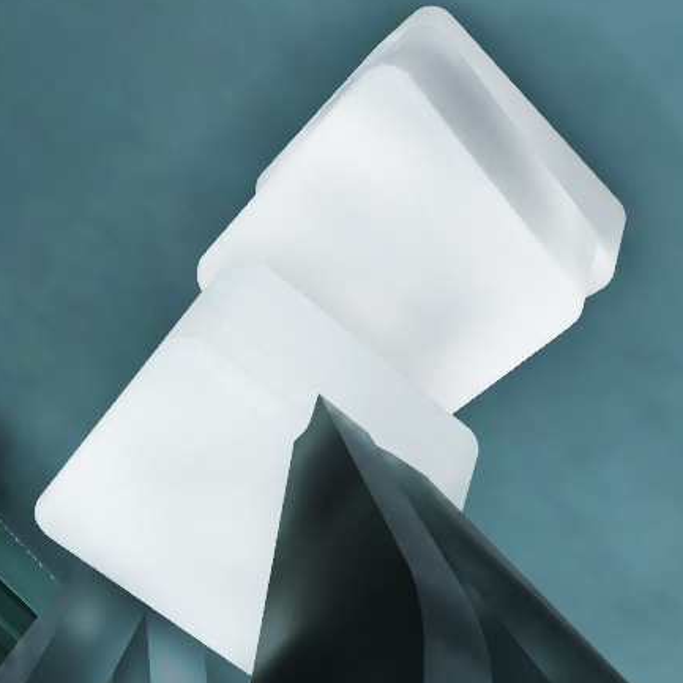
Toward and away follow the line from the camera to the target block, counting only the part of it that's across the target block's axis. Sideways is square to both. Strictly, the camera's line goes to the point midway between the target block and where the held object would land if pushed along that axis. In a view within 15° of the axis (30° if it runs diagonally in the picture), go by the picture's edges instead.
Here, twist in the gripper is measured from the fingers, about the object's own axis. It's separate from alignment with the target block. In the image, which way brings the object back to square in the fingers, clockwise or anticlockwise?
clockwise
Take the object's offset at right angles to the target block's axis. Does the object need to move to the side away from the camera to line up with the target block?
No
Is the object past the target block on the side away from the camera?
Yes
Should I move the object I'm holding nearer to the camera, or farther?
I should move it nearer.
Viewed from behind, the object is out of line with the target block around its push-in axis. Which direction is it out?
Counterclockwise
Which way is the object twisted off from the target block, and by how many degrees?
Counterclockwise, 6°
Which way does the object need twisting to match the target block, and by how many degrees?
Clockwise, 6°
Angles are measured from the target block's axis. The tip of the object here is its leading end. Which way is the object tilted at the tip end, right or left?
Left
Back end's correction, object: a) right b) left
b
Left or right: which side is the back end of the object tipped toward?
Right
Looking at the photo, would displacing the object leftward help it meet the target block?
No
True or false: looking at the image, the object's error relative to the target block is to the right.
False
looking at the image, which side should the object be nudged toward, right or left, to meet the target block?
right
